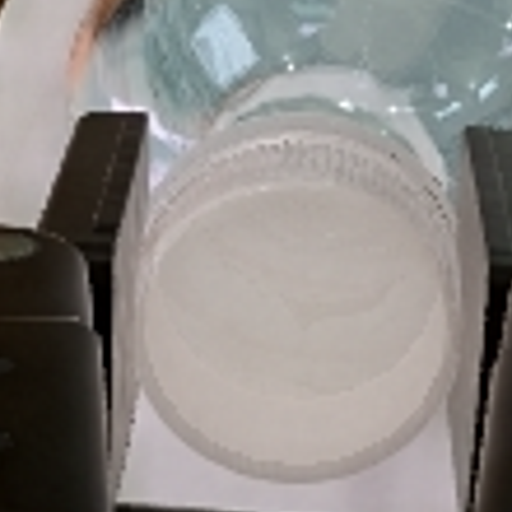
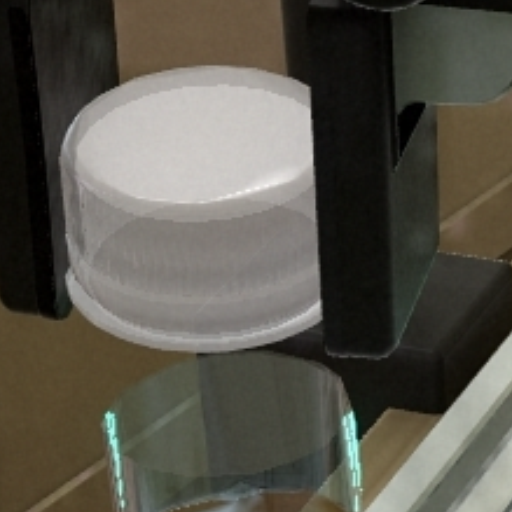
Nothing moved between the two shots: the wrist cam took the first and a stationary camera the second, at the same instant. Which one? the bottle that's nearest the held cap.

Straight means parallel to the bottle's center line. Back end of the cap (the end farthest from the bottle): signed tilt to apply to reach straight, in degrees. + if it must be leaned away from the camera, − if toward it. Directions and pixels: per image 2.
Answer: 6.9°
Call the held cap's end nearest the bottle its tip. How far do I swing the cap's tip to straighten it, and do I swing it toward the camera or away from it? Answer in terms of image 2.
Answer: 6.9°, toward the camera
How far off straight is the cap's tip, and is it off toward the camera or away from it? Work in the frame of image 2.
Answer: 6.9°, away from the camera
